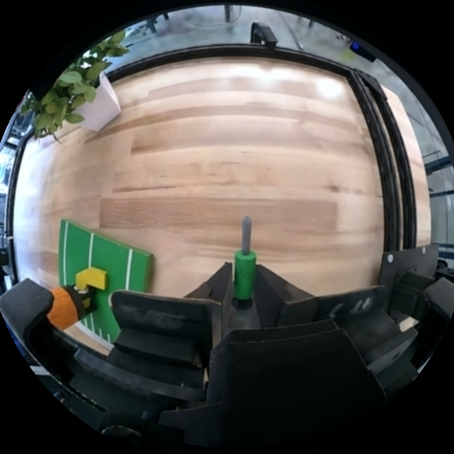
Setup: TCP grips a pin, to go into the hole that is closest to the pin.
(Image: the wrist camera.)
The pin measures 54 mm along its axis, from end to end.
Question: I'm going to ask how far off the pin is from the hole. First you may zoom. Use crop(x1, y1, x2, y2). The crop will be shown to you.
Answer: crop(200, 230, 320, 350)
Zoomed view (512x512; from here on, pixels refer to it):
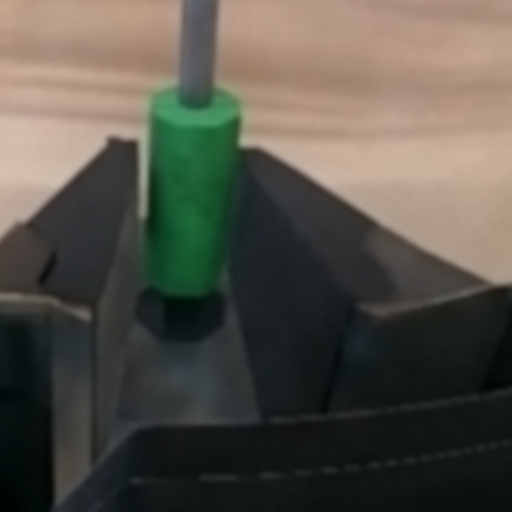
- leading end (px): (184, 270)
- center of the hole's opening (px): (181, 308)
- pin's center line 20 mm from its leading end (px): (191, 167)
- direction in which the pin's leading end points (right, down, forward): [-0.01, 0.95, 0.30]
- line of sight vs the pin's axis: 50°
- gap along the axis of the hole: 6.4 mm
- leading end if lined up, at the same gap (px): (183, 283)
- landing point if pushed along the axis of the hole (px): (182, 296)

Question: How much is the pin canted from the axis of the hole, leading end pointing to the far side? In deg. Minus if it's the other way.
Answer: -7

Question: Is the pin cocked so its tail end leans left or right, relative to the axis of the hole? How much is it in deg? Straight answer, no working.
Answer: 1° right

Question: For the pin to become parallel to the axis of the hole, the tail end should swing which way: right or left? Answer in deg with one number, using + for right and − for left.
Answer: -1

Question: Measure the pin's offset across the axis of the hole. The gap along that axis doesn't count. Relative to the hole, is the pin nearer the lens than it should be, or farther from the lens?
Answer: Farther
